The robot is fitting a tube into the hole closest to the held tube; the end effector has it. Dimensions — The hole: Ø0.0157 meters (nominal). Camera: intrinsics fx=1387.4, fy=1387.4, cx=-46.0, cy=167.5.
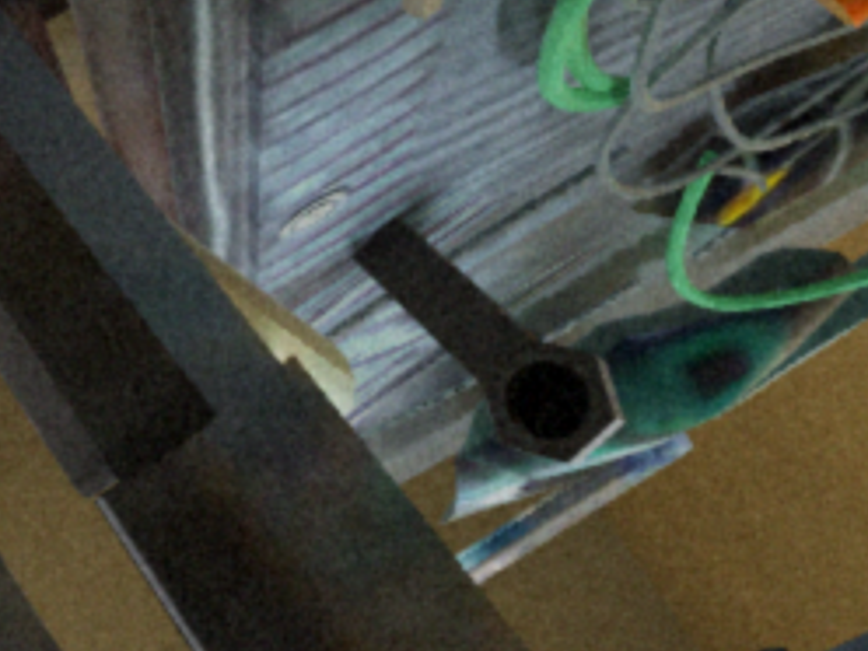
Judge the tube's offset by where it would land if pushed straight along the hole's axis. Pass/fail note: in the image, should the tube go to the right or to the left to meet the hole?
To the right
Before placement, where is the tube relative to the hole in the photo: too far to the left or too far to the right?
It's too far to the left.
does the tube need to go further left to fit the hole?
no
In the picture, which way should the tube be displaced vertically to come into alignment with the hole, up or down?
Up
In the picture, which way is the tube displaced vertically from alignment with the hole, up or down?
Down
